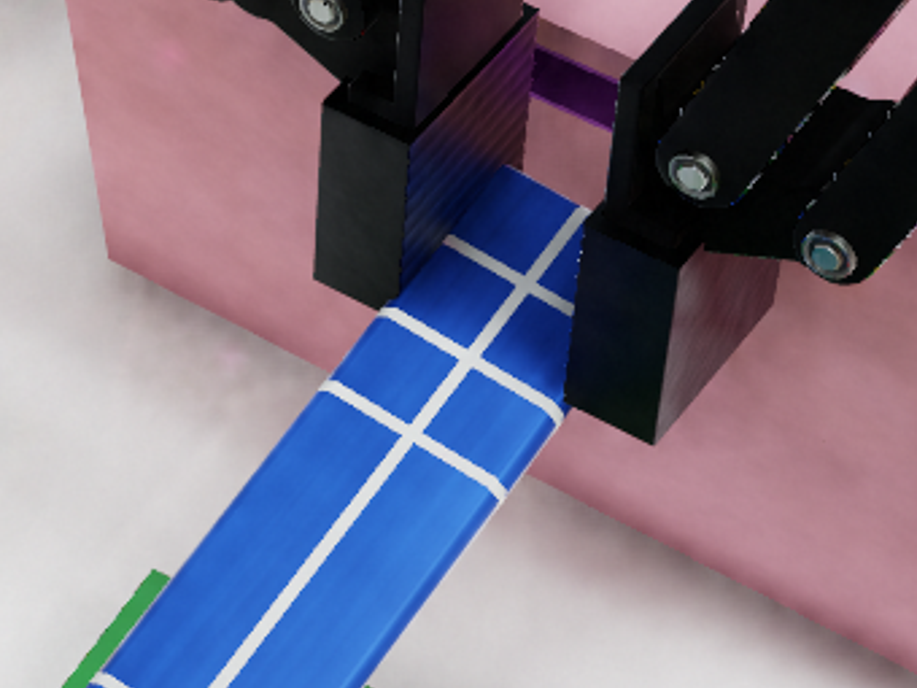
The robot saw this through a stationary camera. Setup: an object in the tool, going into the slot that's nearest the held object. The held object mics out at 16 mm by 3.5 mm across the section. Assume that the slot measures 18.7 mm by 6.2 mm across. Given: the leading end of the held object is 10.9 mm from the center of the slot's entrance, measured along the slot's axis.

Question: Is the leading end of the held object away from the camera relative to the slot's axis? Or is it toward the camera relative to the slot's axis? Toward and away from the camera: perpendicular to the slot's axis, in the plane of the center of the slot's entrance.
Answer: Toward
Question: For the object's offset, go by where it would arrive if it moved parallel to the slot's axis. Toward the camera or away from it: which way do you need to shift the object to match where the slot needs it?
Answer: Away
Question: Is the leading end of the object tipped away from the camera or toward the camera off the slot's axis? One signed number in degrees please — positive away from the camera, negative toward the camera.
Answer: -1
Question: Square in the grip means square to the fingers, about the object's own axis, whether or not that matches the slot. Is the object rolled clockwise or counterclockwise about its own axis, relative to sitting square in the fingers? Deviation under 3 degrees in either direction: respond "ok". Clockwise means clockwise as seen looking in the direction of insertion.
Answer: Clockwise
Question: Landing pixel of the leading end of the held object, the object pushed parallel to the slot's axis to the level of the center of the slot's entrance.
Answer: (658, 118)
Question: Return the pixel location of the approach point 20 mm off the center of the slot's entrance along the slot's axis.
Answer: (483, 283)
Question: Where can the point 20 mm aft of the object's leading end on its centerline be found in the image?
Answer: (446, 397)
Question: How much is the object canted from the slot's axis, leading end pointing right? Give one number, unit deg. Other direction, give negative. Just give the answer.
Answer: 0
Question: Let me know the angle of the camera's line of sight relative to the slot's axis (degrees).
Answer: 58
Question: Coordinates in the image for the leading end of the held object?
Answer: (586, 214)
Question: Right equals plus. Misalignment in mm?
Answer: 3.1 mm
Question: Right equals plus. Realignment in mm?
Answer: -3.1 mm
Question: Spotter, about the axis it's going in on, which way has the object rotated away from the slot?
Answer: Clockwise
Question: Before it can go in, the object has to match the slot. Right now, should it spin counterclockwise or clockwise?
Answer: counterclockwise
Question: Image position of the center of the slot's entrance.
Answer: (617, 107)
